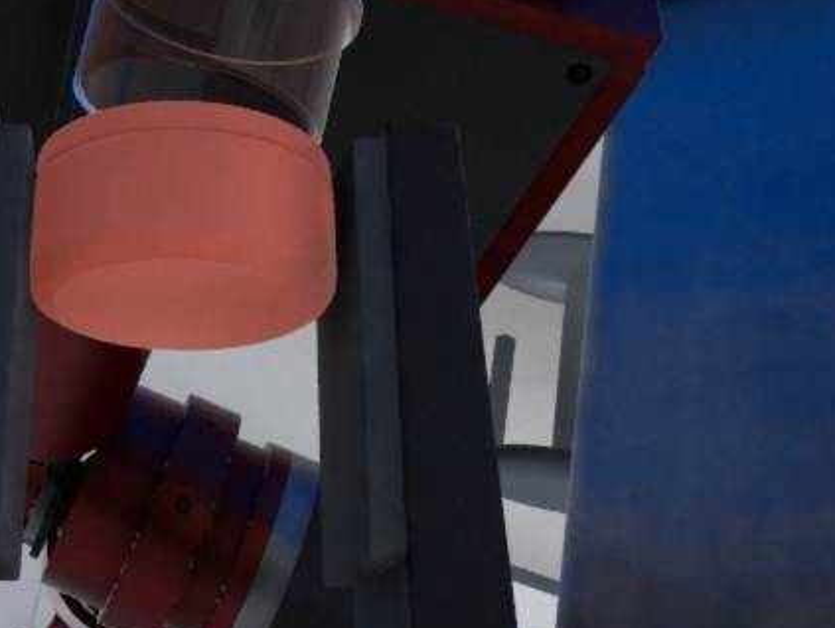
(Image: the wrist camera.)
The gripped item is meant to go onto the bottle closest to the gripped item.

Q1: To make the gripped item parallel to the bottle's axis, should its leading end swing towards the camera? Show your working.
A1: If it were straight, the gripped item would be seen about 69° from end-on
It's seen about 64° from end-on
Its tail end leans 69 - 64 = 5° towards the camera, so its leading end points away from the camera
=> Yes
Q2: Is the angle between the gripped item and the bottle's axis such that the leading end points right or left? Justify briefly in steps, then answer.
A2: Leading end at (184, 166)
10 mm back along its center line: (181, 259)
If it were straight, that would be at (161, 259)
The difference has a component of 19.5 px right
At about 10.22 px/mm, that's 19.5 / 10.22 = 1.9 mm
Its tail end leans asin(1.9 / 10) = 11° that way, so its leading end points left
=> Left
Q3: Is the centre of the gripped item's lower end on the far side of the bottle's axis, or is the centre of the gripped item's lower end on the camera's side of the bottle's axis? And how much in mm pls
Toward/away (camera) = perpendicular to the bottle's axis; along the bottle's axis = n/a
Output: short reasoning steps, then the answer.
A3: Leading end at (184, 166), bottle at (196, 114)
Gap along the axis ≈ 3.8 mm
Pushed straight on, it lands at (192, 132)
Its miss has a component of 18.2 px away from the camera
Scale that way ≈ 3.8 px/mm
Offset = 18.2 / 3.8 = 4.8 mm
=> 4.8 mm to the far side
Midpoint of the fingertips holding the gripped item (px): (185, 181)
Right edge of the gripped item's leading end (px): (327, 176)
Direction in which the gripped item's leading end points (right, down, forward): [0.01, -0.86, 0.51]
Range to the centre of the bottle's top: 13.4 cm
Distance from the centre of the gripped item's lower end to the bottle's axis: 4.8 mm
